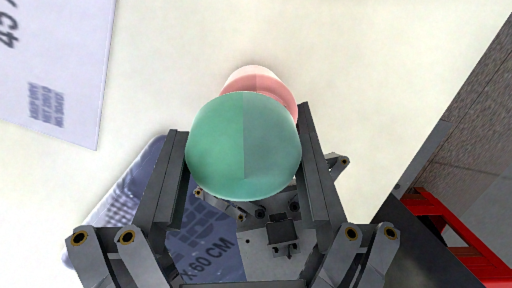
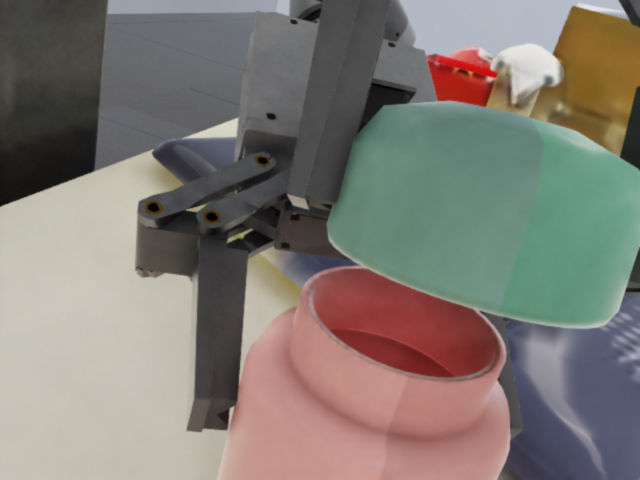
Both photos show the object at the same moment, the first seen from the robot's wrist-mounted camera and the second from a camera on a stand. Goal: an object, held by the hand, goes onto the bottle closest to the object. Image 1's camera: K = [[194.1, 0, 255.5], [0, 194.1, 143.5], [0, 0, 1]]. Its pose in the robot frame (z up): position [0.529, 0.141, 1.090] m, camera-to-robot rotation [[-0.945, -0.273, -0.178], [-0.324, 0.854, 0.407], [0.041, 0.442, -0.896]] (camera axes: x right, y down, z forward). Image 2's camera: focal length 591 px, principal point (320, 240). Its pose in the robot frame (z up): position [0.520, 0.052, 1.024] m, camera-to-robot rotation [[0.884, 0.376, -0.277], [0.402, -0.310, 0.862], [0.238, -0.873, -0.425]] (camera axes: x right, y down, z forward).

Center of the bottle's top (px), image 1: (257, 127)
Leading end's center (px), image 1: (244, 136)
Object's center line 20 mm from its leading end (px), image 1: (244, 154)
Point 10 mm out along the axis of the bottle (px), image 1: (257, 131)
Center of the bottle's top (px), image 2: (403, 317)
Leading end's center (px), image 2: (463, 269)
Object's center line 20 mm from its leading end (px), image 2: (486, 195)
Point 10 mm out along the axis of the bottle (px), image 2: (414, 286)
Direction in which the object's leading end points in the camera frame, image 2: [-0.24, 0.94, 0.22]
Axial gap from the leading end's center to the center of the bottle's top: 18.3 mm
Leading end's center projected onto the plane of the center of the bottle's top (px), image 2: (440, 327)
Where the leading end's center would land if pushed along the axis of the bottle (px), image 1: (244, 127)
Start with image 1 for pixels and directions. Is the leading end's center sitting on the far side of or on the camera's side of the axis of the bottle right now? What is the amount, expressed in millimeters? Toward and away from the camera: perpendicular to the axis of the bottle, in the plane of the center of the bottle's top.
0.6 mm to the camera's side
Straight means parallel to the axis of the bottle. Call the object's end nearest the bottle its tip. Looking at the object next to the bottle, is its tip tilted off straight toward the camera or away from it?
Its tip is tilted off toward the camera.
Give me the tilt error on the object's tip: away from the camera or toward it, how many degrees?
Toward the camera, 12.4°
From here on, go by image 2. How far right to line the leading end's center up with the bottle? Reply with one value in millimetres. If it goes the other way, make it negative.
-10.0
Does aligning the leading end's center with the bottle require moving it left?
Yes
